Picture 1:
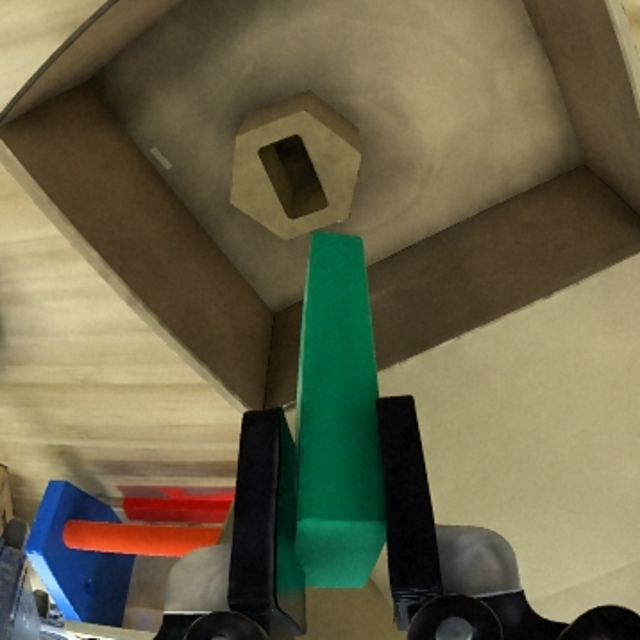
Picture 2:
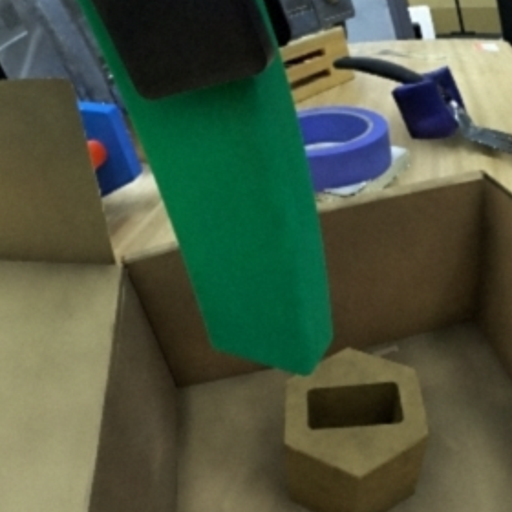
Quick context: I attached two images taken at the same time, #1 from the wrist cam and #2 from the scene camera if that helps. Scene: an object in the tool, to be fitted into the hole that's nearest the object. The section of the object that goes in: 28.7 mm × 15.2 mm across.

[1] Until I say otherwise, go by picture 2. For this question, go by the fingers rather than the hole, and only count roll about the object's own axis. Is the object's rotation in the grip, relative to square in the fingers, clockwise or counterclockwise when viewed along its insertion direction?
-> Clockwise
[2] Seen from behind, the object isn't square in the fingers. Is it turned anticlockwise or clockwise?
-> clockwise
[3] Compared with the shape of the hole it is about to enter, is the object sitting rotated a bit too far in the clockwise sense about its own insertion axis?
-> Yes
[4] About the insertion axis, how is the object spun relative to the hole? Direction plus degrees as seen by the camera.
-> CW 28°
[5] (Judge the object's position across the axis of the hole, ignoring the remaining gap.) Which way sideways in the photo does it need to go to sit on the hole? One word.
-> right
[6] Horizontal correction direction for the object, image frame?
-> right
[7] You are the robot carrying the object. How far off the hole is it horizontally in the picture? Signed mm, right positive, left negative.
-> -21.6 mm
